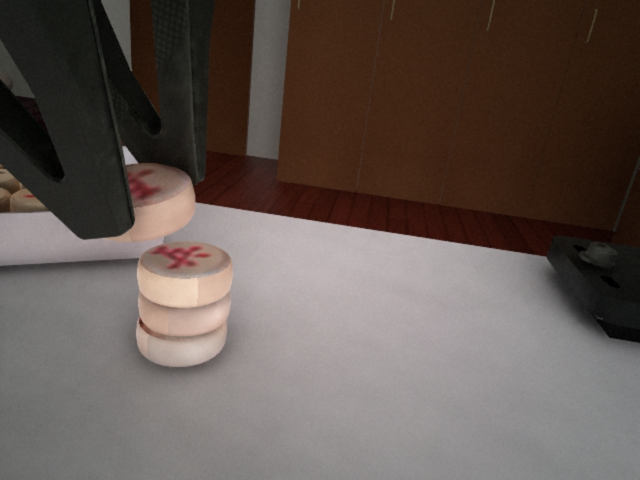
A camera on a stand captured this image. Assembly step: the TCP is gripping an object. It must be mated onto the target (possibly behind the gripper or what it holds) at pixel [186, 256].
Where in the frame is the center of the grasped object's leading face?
(142, 217)
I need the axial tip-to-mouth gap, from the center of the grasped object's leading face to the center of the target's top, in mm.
15.2 mm
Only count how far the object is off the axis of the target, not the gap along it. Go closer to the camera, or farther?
Farther.
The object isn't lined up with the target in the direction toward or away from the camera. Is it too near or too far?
Too near
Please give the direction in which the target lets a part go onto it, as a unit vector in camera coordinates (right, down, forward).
[-0.11, 0.92, 0.37]
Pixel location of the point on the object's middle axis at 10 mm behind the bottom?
(135, 181)
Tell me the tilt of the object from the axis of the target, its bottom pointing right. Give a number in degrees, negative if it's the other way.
+8
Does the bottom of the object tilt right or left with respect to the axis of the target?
Right
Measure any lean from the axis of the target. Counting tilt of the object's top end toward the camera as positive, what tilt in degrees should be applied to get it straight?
-8°
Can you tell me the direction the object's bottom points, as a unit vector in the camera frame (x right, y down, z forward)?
[-0.02, 0.85, 0.53]
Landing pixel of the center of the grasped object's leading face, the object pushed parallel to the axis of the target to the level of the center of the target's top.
(143, 271)
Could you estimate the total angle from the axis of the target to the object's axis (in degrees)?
11°
